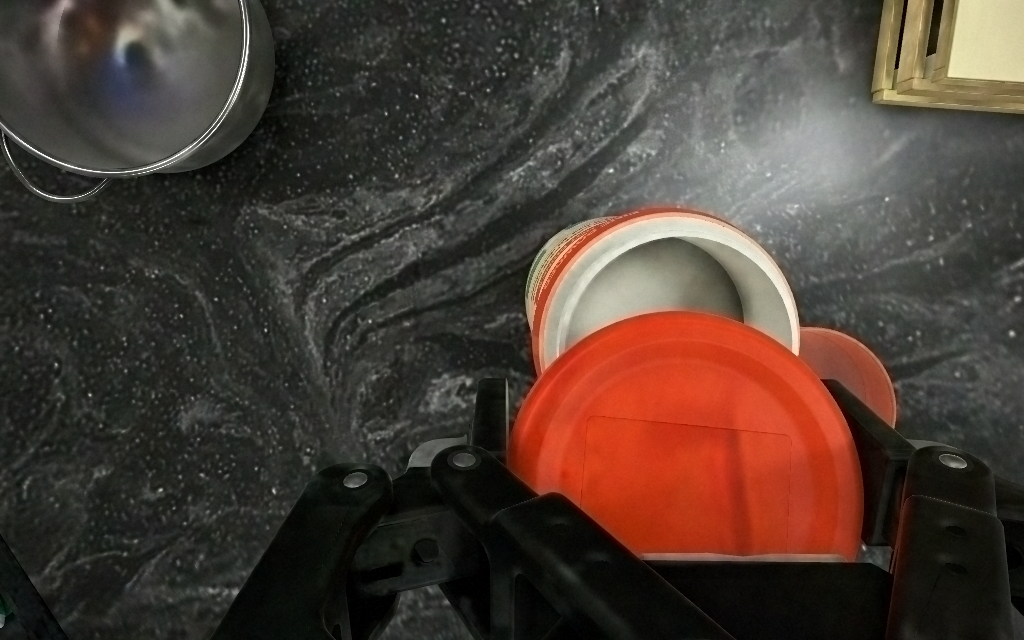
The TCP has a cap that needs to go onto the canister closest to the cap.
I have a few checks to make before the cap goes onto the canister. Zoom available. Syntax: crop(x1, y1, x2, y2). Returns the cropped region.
crop(390, 20, 1010, 640)
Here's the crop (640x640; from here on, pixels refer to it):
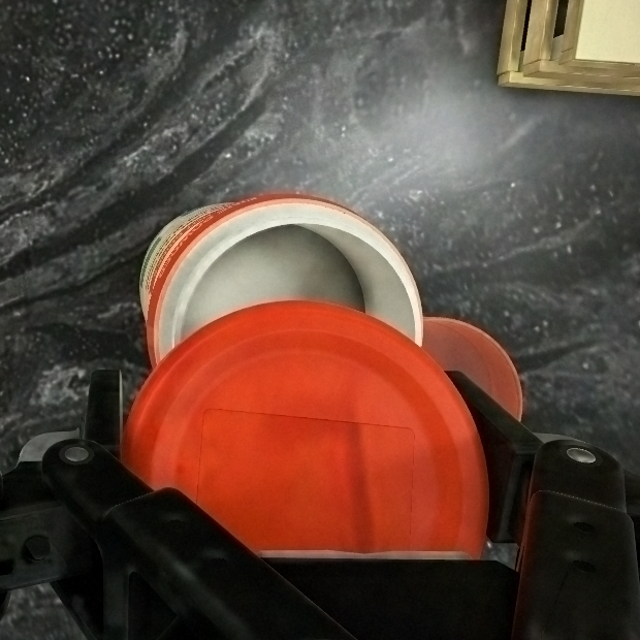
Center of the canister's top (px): (298, 342)
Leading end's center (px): (289, 476)
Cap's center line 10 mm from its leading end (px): (300, 482)
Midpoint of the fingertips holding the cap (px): (266, 391)
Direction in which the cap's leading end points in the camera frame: [0.02, 0.12, 0.99]
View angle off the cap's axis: 14.1°
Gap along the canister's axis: 32 mm
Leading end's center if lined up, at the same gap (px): (338, 369)
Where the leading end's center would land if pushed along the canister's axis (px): (258, 429)
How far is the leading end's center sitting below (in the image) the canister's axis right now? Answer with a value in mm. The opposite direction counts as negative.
23
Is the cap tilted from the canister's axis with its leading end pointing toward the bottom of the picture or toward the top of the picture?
Down
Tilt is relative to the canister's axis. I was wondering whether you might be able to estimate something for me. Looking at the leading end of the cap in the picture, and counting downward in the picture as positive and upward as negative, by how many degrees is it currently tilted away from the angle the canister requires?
+14.9°
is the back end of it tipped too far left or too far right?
left
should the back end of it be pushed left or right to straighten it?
right
